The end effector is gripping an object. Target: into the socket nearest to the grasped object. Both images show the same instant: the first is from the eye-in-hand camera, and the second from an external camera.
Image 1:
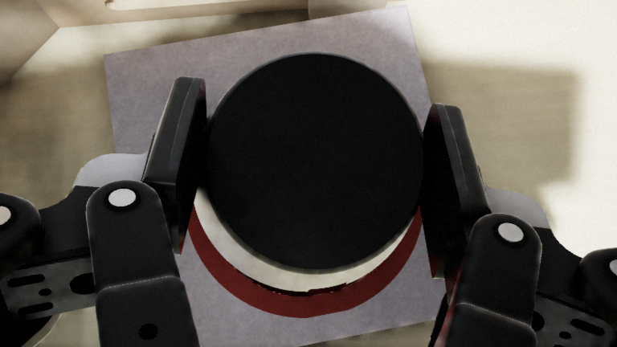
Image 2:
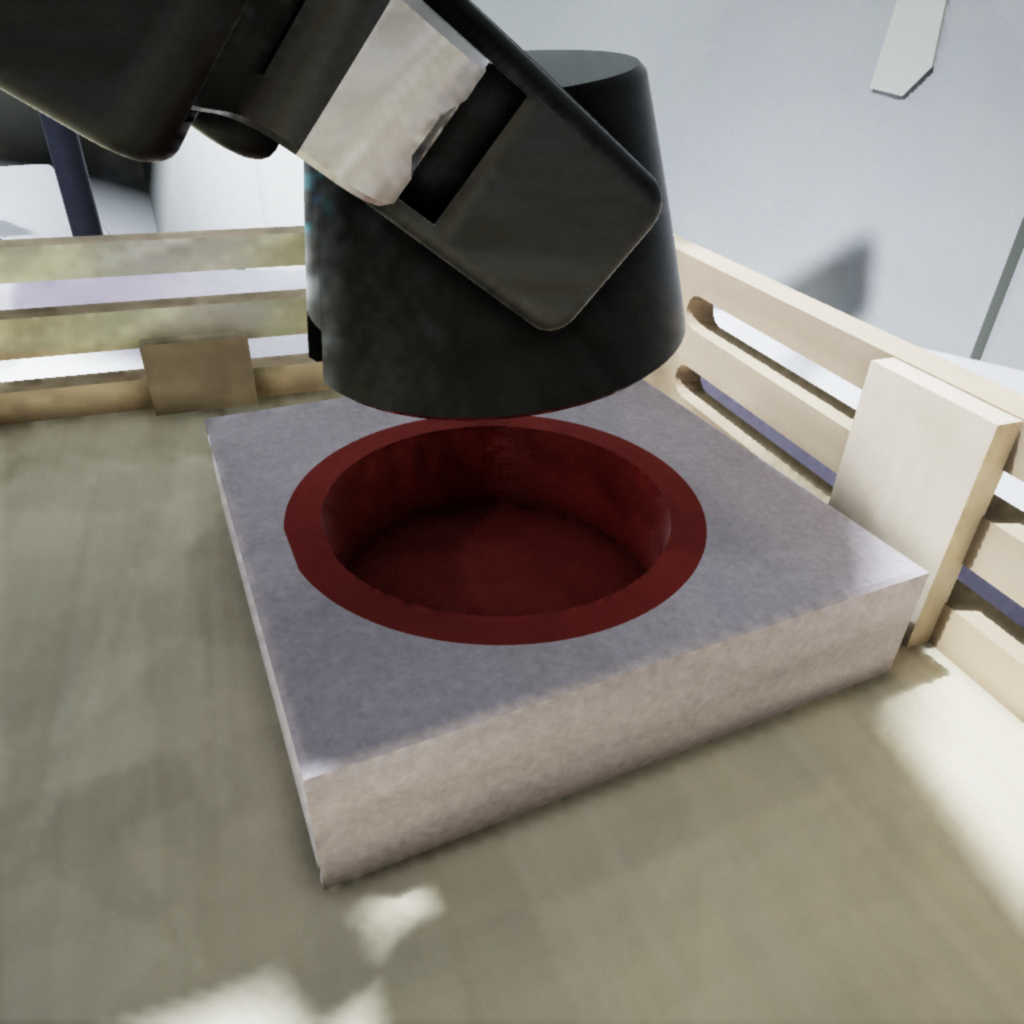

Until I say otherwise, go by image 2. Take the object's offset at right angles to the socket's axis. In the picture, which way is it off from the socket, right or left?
left

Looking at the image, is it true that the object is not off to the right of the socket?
Yes

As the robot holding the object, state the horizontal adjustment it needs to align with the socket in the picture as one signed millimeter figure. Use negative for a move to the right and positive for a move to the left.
-0.7 mm

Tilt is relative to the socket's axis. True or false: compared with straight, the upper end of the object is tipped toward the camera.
True

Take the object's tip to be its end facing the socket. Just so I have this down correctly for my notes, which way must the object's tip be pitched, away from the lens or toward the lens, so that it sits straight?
Toward

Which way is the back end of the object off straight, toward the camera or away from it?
Toward the camera, by 4°.

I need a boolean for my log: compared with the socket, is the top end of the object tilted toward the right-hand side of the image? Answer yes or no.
no

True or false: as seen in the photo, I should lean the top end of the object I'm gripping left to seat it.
False

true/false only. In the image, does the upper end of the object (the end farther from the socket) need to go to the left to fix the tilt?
false
